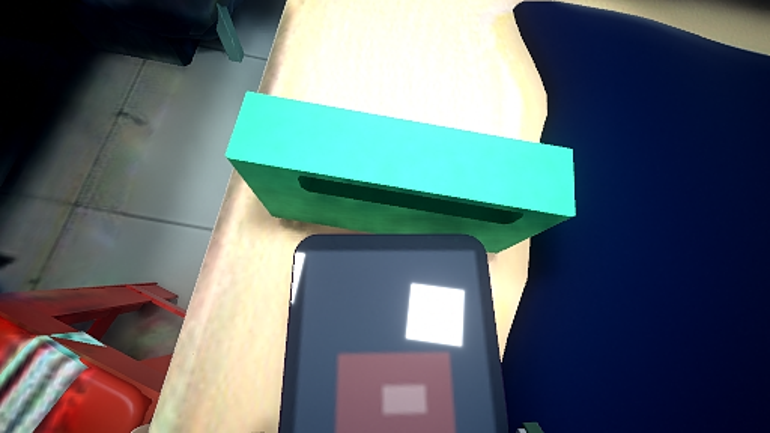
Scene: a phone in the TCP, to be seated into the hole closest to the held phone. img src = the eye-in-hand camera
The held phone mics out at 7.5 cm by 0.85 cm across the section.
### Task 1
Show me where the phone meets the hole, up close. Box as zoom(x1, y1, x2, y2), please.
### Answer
zoom(150, 3, 580, 433)
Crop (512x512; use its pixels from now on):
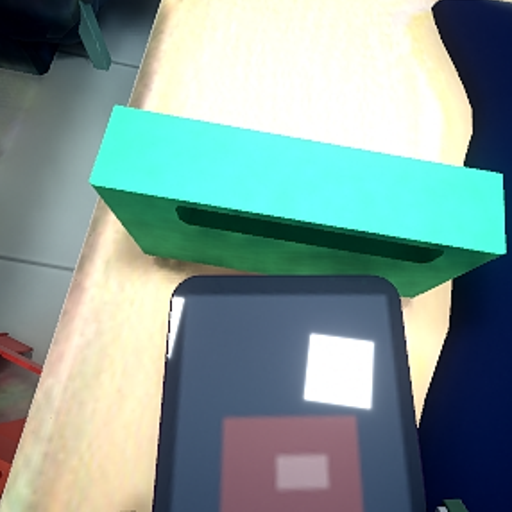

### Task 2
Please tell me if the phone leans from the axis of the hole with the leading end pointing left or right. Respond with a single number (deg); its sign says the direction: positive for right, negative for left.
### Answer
-9.1

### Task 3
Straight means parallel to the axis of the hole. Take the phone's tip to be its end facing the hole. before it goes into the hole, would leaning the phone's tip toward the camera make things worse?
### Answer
no

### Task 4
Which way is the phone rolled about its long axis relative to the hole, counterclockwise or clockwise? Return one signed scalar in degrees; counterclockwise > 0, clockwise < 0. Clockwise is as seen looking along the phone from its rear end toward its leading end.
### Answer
2.7

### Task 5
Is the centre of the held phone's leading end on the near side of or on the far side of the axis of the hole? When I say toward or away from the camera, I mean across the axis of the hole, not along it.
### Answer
Far side
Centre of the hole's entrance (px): (308,236)
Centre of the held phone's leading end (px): (286,276)
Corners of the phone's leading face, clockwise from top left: (183,272), (387,272), (380,279), (188,280)

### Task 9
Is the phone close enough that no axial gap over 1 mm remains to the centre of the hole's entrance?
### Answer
No
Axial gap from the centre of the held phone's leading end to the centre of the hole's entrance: 9.1 mm
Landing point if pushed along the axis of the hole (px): (289,251)
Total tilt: 9.4 degrees
